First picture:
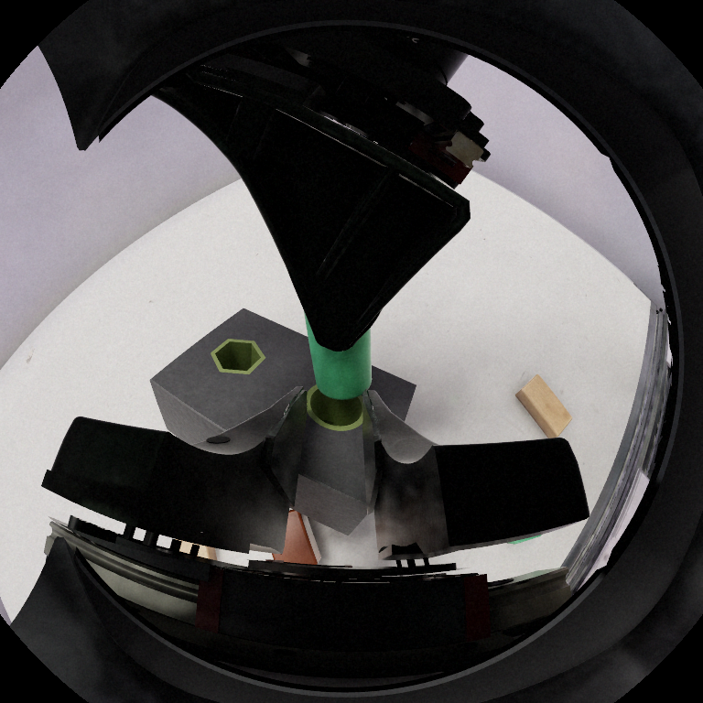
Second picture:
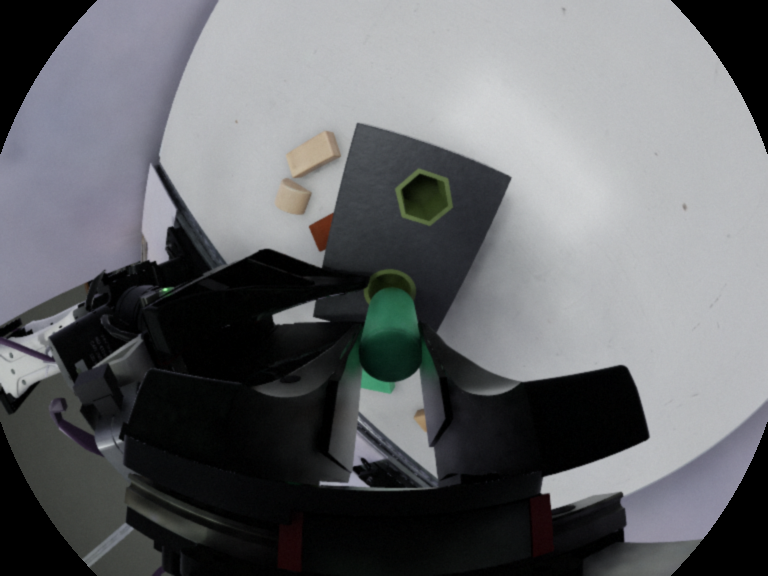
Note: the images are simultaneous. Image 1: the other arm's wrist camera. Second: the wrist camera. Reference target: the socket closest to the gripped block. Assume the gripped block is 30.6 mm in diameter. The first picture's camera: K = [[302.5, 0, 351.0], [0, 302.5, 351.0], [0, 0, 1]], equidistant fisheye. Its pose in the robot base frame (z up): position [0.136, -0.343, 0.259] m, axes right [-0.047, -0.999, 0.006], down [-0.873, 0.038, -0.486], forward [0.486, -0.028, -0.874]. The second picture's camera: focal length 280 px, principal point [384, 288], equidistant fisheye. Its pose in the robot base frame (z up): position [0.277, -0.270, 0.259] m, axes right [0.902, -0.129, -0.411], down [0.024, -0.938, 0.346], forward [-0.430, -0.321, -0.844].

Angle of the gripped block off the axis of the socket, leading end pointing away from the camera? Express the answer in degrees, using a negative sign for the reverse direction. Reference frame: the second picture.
16

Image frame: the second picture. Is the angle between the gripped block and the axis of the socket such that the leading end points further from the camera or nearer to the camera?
further

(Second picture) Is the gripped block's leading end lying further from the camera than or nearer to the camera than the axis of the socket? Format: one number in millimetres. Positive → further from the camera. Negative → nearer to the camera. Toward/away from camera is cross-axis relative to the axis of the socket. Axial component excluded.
0.3

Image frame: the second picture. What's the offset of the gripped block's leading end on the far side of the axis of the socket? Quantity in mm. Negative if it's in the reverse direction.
0.3

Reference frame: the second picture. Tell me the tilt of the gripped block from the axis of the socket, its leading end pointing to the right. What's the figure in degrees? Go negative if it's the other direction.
0
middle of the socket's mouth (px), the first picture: [336, 404]
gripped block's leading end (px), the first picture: [344, 381]
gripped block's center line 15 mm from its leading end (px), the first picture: [341, 360]
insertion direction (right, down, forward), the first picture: [-0.23, 0.75, 0.62]
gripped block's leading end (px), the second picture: [391, 308]
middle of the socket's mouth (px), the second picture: [389, 292]
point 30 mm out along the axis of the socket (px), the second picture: [389, 319]
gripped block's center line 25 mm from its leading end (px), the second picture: [391, 324]
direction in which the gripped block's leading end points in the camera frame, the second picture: [0.03, -0.29, 0.96]
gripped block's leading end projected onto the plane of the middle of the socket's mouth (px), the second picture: [392, 292]
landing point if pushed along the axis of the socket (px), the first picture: [337, 402]

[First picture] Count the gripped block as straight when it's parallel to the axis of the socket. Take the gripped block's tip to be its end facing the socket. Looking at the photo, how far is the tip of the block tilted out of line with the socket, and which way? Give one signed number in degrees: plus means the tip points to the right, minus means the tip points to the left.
16°

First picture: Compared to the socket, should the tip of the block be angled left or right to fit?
Left.
